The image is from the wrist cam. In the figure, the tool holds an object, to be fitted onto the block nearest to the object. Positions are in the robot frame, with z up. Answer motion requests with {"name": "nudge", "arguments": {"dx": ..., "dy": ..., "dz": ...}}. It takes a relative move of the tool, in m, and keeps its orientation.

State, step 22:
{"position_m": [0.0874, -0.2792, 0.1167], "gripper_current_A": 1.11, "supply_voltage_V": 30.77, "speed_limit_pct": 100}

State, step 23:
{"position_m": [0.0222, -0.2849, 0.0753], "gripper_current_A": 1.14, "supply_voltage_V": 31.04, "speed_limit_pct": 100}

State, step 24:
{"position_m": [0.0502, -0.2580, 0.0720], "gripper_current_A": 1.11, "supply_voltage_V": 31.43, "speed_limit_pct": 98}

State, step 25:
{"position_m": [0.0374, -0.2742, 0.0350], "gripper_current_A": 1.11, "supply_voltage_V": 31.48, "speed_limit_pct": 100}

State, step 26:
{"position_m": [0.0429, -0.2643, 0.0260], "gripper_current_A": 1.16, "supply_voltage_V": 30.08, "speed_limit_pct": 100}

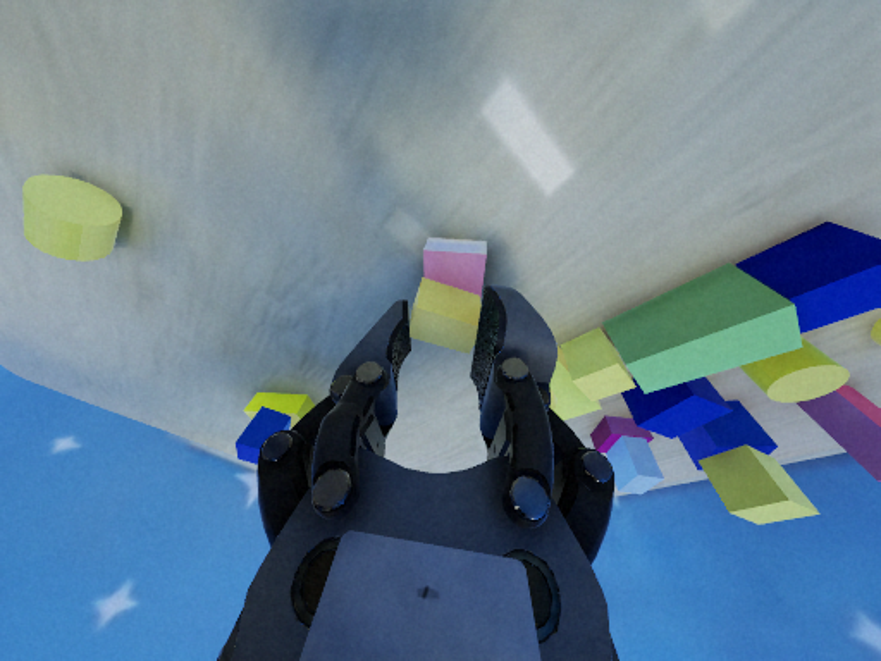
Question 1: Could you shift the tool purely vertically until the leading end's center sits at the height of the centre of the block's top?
{"name": "nudge", "arguments": {"dx": 0.0000, "dy": 0.0000, "dz": -0.0036}}
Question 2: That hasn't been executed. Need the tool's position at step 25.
[0.0374, -0.2742, 0.0350]
